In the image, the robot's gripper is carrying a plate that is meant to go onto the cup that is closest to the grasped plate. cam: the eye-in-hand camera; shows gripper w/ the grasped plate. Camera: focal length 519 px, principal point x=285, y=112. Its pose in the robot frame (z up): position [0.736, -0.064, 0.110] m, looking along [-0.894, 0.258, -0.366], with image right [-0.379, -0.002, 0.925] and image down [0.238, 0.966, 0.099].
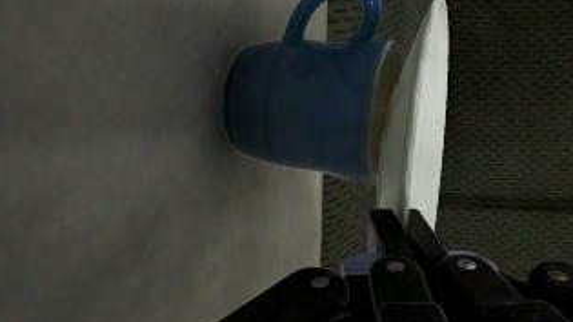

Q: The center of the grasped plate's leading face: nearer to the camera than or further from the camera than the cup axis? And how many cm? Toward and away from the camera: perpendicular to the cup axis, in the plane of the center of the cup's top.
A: Unclear from this view: somewhere between 0.4 cm nearer and 1.3 cm further. A closer look or another angle would help.

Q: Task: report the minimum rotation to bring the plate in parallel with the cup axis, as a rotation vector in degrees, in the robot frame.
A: [-1, 1, 0]

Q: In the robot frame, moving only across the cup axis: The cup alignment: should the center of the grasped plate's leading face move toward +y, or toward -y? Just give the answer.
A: -y

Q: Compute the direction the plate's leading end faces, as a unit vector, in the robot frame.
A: [0.02, 0.01, -1.00]

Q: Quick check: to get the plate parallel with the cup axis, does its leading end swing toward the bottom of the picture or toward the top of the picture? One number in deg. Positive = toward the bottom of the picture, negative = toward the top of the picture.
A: -1

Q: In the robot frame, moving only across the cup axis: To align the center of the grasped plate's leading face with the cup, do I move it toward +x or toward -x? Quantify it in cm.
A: Can't tell exactly from this view: somewhere between 1.1 cm -x and 0.0 cm. I'd look again from closer, or from another side.

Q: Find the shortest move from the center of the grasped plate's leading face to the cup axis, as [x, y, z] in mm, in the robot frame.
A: [-4.3, -21.0, 0.0]

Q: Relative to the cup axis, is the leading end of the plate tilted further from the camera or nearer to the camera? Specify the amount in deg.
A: nearer, 1°
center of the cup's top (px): x=388, y=113
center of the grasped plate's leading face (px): x=392, y=163
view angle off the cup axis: 80°
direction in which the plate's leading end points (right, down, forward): [-0.93, -0.08, 0.35]
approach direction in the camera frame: [-0.93, -0.10, 0.37]
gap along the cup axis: 0.4 cm
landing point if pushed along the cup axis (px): x=383, y=162
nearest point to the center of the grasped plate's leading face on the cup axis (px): x=397, y=113
